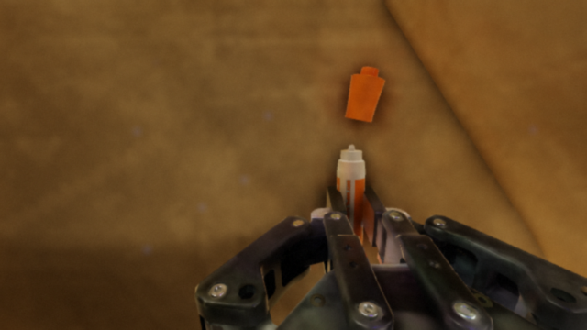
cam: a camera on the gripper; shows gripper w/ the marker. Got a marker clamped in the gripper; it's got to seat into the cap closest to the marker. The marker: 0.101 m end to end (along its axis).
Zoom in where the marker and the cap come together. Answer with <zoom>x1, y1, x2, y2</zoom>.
<zoom>280, 100, 410, 230</zoom>
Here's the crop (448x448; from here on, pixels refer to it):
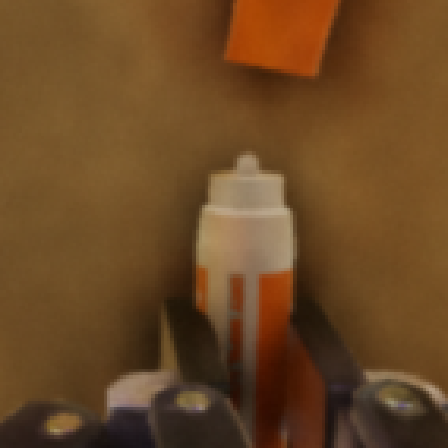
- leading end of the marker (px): [247, 153]

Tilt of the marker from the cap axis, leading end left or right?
left
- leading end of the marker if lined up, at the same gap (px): [248, 155]
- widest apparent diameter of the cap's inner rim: 83 px
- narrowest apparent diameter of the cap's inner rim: 1 px
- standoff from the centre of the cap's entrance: 15.2 mm
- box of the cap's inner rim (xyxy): [229, 60, 311, 76]
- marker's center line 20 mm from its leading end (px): [244, 263]
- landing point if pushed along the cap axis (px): [268, 67]
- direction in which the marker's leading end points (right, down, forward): [-0.01, -0.98, -0.17]
